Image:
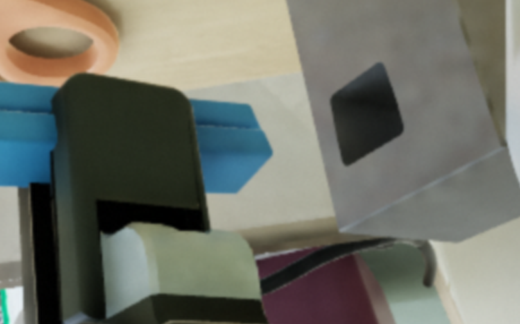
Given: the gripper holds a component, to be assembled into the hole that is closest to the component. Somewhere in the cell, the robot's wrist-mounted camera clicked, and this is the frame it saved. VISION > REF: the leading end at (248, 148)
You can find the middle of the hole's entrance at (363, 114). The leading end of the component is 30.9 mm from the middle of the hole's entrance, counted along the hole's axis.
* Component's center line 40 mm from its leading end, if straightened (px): (33, 120)
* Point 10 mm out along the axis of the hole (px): (323, 107)
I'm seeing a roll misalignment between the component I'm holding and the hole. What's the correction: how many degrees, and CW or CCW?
12° CW
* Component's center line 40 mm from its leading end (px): (36, 138)
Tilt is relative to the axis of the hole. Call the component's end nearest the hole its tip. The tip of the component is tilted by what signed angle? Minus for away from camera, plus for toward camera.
-3°
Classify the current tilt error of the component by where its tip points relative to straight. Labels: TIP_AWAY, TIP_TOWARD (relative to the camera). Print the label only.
TIP_AWAY
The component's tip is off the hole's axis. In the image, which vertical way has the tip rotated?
Up
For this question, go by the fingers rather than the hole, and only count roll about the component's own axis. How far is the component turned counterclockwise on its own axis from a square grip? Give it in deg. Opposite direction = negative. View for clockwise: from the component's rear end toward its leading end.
11
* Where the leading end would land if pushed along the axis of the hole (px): (384, 167)
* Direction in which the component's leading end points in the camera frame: [0.89, 0.06, 0.45]
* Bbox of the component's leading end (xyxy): [219, 100, 280, 196]
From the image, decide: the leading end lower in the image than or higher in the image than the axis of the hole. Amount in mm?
Lower, 9.5 mm
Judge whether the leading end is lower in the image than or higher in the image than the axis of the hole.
Lower
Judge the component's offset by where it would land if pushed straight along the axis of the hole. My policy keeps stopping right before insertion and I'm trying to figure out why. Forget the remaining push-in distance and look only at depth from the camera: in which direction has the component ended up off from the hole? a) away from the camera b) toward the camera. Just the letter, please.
b
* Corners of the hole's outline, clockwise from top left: (327, 98), (384, 57), (405, 132), (344, 168)
